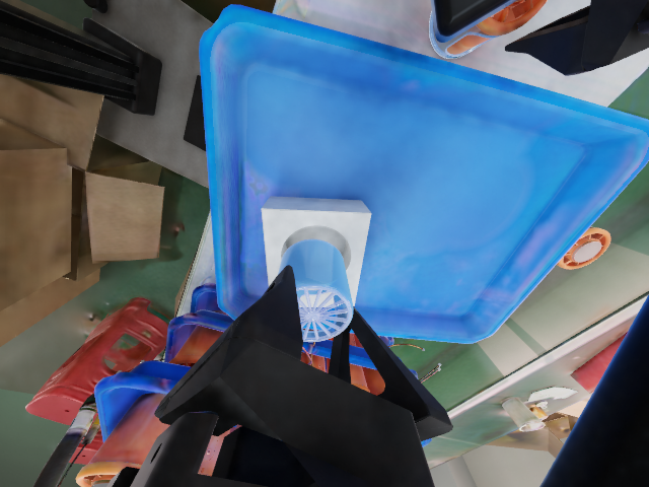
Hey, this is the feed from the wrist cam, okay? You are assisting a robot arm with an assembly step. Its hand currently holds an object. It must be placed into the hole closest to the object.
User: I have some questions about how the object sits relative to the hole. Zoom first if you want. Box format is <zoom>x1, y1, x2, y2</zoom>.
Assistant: <zoom>230, 160, 400, 330</zoom>
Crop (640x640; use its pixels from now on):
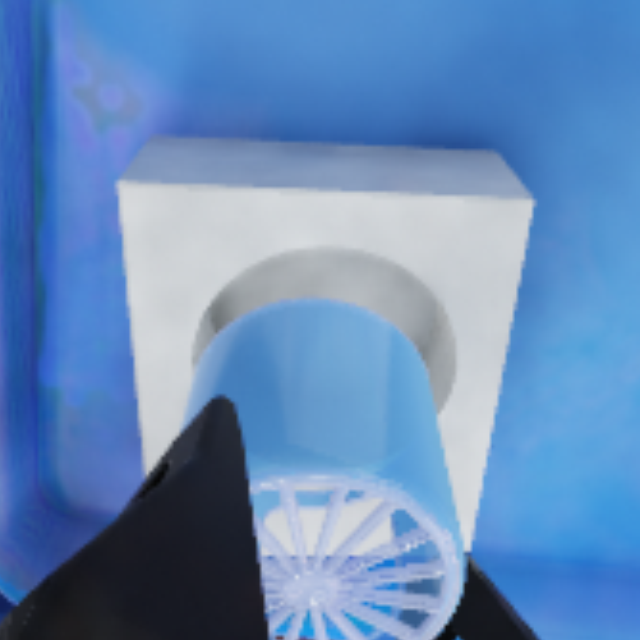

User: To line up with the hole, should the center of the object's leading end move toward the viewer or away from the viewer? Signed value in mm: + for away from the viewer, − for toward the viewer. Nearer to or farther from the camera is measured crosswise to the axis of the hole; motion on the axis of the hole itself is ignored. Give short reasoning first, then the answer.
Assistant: Leading end at (311, 403), hole at (325, 368)
Gap along the axis ≈ 1.9 mm
Pushed straight in, it lands at (311, 398)
Its miss has a component of 29.7 px away from the viewer
Scale that way ≈ 3.57 px/mm
Offset = 29.7 / 3.57 = 8.3 mm
Final answer: -8.3

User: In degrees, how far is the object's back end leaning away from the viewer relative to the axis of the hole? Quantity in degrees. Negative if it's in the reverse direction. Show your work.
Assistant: Leading end at (311, 403)
50 mm back along its center line: (309, 570)
If it were straight, that would be at (311, 569)
The difference has a component of 1.0 px away from the viewer
At about 4.09 px/mm, that's 1.0 / 4.09 = 0.2 mm
Its back end leans asin(0.2 / 50) = 0° that way
Final answer: 0

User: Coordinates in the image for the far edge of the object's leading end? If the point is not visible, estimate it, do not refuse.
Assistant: (313, 494)

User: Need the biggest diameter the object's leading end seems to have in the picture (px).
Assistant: 239 px

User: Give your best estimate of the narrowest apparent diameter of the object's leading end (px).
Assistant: 196 px

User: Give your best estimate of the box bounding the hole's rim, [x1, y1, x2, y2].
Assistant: [192, 246, 457, 471]

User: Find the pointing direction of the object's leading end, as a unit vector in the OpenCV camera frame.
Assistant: [-0.04, -0.48, 0.88]

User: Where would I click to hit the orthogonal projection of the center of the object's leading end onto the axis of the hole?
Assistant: (326, 372)

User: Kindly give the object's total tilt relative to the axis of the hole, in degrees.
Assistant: 1°
